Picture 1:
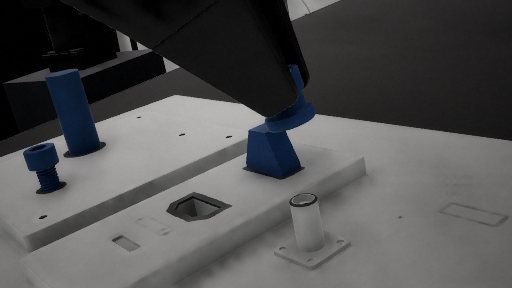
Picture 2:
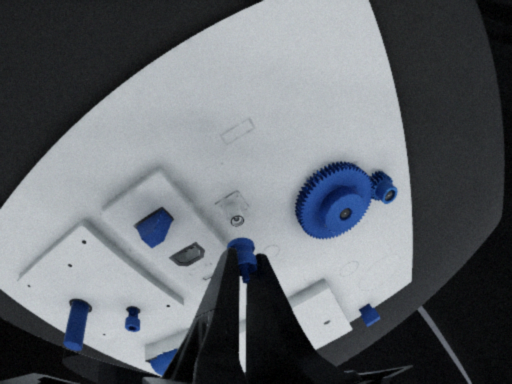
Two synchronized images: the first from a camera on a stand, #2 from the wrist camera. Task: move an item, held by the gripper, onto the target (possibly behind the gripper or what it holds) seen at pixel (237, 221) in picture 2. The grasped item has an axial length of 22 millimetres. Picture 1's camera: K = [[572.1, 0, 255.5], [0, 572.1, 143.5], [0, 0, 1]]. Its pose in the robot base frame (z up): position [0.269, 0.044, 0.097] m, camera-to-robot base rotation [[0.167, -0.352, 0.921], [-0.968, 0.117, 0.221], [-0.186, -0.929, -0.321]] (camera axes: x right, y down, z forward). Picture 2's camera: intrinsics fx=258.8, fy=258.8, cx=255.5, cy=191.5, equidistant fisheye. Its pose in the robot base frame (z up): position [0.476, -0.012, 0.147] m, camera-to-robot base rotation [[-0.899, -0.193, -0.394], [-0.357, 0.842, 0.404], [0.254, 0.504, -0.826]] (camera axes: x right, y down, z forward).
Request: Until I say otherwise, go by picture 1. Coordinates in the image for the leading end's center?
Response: (292,122)
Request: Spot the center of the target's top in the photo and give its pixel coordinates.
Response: (303,198)
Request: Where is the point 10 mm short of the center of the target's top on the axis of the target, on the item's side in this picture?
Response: (297,167)
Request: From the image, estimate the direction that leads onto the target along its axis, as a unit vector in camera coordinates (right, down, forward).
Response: [0.19, 0.93, 0.32]
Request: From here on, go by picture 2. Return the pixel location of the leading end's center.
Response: (240,245)
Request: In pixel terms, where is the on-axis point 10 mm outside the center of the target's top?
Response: (240,231)
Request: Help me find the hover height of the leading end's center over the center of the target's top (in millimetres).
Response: 22.8 mm
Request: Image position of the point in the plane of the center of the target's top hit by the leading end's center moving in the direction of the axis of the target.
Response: (232,220)
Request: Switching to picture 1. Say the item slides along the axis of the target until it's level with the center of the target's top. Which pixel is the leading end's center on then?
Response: (304,194)
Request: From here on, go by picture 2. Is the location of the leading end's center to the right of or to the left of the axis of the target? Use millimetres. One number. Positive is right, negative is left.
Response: -2.7
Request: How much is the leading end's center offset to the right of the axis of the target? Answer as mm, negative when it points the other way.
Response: -2.7
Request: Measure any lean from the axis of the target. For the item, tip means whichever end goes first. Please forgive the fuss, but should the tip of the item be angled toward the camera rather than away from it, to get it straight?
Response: No
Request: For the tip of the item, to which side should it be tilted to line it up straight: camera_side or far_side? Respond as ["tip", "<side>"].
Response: ["tip", "far_side"]
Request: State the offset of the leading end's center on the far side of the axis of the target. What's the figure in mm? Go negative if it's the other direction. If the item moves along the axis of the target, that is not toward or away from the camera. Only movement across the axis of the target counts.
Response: -2.0
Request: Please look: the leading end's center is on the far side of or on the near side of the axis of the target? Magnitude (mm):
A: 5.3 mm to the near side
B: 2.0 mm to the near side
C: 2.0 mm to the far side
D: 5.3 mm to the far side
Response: B
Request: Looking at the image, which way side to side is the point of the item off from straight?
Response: Right
